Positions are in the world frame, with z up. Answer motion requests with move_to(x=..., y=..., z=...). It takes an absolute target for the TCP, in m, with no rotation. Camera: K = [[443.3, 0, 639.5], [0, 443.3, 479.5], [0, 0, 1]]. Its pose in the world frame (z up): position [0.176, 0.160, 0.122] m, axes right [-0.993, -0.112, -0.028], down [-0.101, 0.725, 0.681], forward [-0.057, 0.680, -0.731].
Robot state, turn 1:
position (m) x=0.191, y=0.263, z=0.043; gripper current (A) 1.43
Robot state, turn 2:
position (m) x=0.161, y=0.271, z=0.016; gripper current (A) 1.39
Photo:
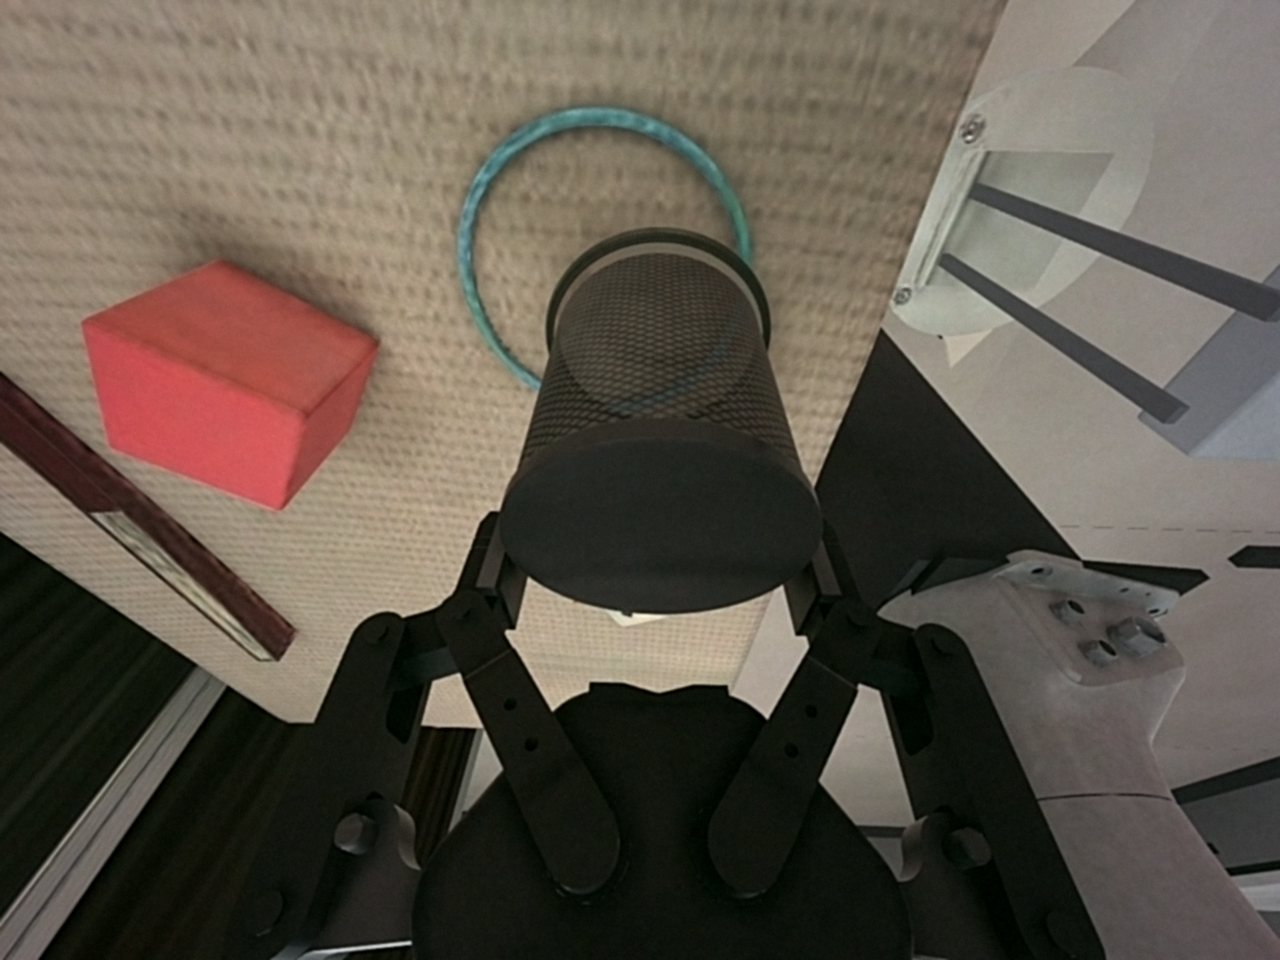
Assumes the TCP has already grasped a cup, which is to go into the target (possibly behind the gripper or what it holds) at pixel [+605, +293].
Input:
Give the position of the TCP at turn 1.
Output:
x=0.191, y=0.263, z=0.043
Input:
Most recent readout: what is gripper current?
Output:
1.39 A
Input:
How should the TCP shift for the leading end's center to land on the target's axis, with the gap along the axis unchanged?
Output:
move_to(x=0.185, y=0.266, z=0.016)
